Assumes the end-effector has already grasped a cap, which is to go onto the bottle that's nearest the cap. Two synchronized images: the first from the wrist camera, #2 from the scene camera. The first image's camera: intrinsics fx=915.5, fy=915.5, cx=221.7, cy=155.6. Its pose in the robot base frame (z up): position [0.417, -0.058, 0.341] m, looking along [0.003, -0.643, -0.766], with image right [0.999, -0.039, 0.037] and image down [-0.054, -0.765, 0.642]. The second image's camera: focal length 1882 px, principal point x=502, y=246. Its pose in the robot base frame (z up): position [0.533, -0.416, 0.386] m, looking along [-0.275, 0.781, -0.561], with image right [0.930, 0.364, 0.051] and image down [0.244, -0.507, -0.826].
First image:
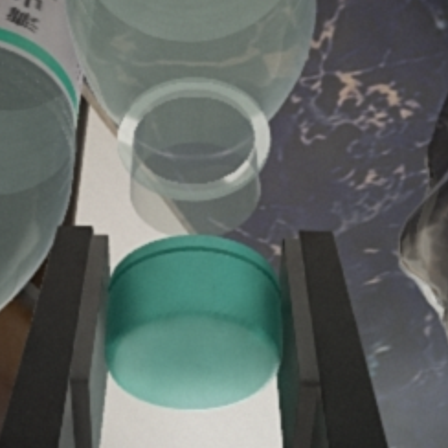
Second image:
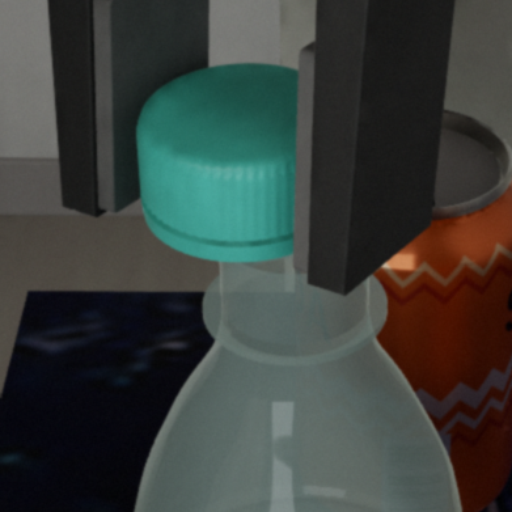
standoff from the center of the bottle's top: 28.2 mm
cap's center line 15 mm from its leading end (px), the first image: x=193, y=357
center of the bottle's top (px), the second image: x=295, y=300
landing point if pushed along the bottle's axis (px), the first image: x=192, y=194
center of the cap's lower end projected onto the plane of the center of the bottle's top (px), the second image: x=252, y=341
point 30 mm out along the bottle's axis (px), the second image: x=293, y=153
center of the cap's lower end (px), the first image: x=194, y=292
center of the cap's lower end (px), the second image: x=248, y=200

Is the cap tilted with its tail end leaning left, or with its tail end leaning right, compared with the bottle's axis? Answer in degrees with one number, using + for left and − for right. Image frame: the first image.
1
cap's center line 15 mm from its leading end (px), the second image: x=242, y=121

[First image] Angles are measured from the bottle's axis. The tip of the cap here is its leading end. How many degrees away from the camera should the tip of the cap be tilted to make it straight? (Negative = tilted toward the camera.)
3°

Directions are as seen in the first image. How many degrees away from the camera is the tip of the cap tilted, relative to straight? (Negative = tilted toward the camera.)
-3°

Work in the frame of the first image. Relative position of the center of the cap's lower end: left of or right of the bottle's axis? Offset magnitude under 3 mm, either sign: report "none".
none
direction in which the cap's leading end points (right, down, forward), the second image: [-0.01, 0.81, 0.59]
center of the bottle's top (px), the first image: x=194, y=146

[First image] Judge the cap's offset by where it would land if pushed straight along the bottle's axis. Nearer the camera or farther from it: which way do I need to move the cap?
Nearer the camera.

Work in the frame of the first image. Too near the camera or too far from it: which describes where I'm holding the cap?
Too far from it.

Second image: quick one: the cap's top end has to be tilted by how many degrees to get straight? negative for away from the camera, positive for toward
-2°

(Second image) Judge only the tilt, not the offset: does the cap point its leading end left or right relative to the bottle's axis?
right
